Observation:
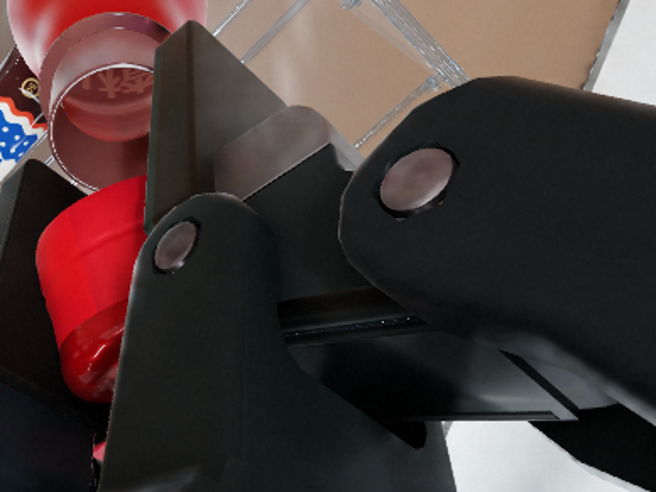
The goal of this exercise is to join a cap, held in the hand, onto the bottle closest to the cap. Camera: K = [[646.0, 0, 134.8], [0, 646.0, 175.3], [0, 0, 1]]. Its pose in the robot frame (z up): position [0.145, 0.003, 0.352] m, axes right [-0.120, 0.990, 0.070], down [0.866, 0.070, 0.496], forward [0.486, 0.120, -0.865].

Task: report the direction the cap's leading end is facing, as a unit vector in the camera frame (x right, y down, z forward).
[-0.28, -0.82, 0.50]
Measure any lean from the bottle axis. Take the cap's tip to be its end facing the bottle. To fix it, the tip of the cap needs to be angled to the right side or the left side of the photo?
It needs to be angled to the right side.
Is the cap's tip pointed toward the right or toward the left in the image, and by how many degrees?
Toward the left, 9.9°
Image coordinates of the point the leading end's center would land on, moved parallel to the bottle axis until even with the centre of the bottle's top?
(128, 155)
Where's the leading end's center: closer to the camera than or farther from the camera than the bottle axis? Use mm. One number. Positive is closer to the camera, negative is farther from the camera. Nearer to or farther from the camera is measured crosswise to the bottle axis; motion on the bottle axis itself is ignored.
-4
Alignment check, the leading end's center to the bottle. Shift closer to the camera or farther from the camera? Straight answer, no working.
closer
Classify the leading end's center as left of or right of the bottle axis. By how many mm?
right, 1 mm
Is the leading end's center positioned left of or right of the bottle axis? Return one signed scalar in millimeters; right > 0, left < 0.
1
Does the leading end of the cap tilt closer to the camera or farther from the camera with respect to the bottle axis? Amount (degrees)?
closer, 29.0 degrees
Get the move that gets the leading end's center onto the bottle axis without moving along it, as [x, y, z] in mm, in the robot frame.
[-3.8, -1.5, 0.0]
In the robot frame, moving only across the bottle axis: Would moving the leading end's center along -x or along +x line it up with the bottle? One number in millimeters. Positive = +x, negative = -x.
-4
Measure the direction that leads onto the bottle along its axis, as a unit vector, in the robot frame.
[0.00, 0.00, -1.00]
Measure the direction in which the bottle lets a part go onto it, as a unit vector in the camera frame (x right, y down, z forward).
[-0.07, -0.50, 0.87]
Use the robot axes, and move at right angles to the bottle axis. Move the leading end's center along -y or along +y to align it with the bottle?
-y
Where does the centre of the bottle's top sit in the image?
(121, 133)
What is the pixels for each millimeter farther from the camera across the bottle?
5.6
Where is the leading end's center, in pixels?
(138, 229)
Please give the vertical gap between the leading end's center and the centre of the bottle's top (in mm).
21 mm
